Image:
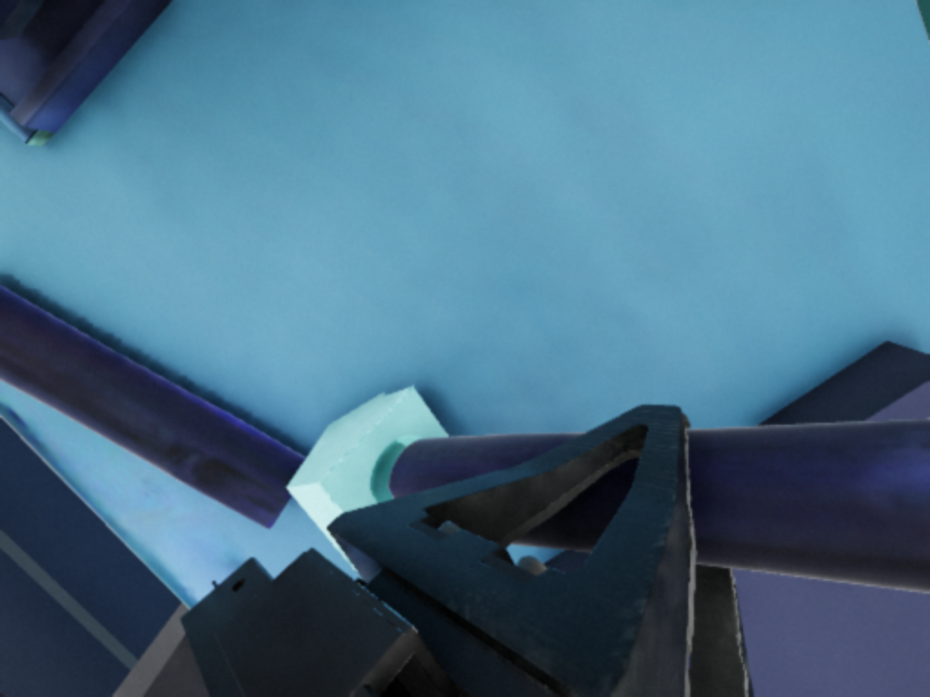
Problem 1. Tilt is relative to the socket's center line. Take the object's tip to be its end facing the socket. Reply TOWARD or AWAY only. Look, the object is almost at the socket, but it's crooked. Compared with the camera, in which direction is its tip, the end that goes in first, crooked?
TOWARD
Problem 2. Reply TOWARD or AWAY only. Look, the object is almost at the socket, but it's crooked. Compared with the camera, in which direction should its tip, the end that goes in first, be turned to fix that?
AWAY
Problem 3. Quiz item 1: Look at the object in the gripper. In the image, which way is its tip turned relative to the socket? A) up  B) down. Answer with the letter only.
A
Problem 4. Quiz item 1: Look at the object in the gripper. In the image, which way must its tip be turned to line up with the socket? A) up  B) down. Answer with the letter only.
B
